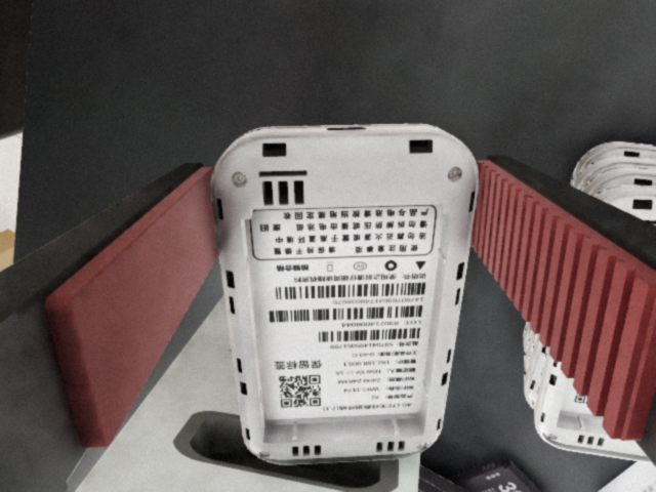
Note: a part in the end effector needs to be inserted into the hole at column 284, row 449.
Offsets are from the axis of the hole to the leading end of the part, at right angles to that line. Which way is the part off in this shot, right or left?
It's off to the right.
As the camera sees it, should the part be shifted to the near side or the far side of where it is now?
the far side
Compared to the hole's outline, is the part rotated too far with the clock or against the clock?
against
